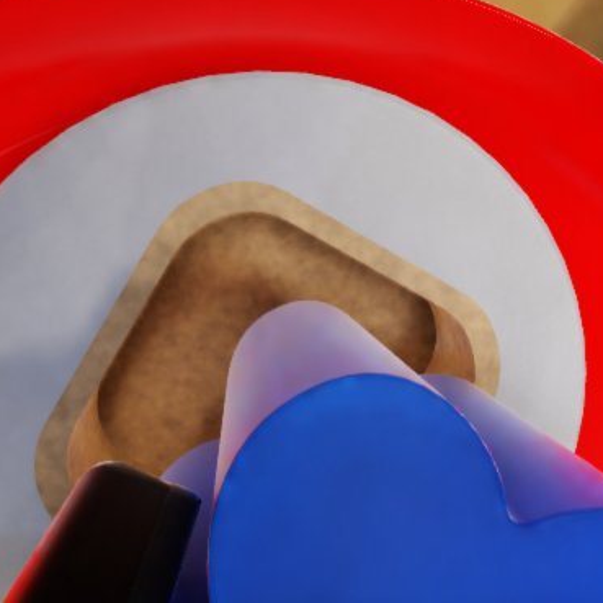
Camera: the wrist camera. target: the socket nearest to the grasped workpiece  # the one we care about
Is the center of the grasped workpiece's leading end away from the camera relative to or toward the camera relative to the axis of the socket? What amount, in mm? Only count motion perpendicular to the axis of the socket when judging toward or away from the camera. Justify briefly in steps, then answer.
Leading end at (332, 480), socket at (284, 414)
Gap along the axis ≈ 3.1 mm
Pushed straight in, it lands at (329, 468)
Its miss has a component of 63.8 px away from the camera
Scale that way ≈ 7.76 px/mm
Offset = 63.8 / 7.76 = 8.2 mm
=> away, 8.2 mm
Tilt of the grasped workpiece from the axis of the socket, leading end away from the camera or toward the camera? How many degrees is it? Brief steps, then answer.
If it were straight, the grasped workpiece would be seen about 29° from end-on
It's seen about 22° from end-on
Its tail end leans 29 - 22 = 7° toward the camera, so its leading end points away from the camera
=> away, 7 degrees
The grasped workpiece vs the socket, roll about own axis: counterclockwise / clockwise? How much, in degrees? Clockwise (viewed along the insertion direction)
clockwise, 1 degree
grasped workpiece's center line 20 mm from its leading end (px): (361, 565)
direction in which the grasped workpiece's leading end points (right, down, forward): [-0.21, -0.03, 0.98]
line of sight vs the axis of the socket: 23 degrees
